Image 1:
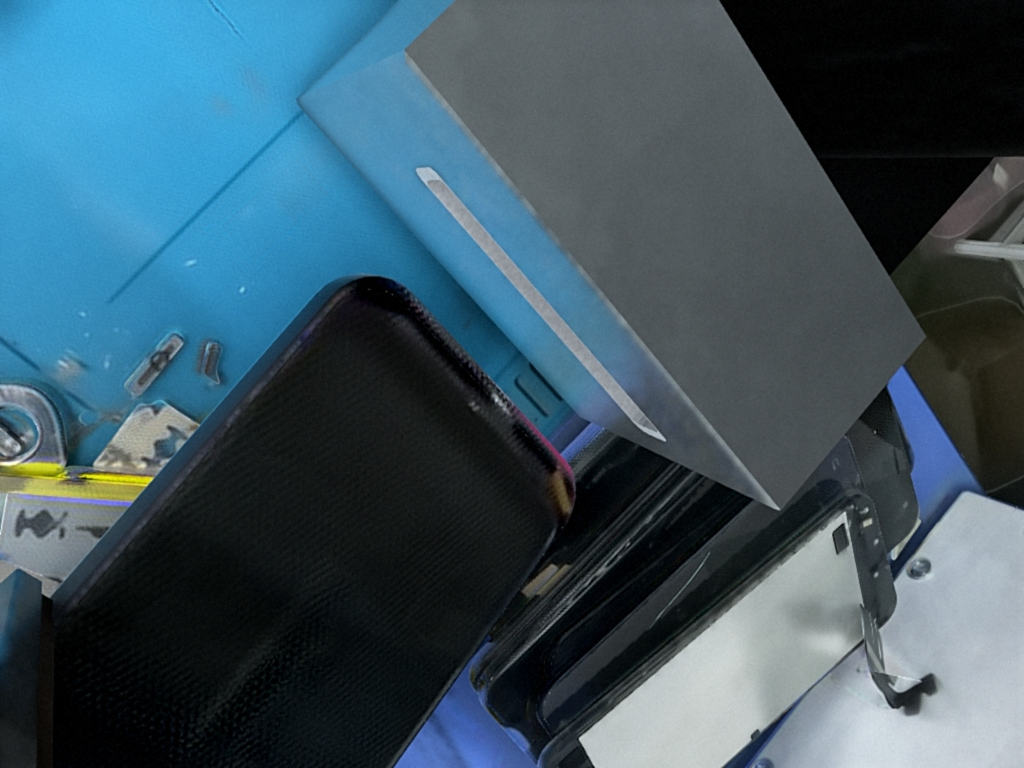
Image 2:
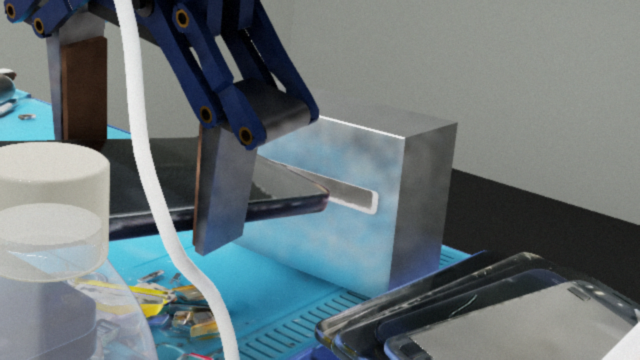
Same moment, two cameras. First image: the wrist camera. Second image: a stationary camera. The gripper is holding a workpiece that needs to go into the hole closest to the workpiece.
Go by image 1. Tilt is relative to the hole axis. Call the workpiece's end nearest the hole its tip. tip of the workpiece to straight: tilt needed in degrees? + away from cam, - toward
-8°
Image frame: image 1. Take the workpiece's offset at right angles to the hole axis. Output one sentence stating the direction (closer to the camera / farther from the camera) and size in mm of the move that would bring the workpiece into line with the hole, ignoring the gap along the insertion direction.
Move it 9 mm farther from the camera.
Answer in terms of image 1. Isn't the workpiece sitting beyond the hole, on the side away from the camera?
No
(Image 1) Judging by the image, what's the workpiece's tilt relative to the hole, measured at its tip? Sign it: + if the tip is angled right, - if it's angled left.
-5°
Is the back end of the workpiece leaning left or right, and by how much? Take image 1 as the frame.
Right, 5°
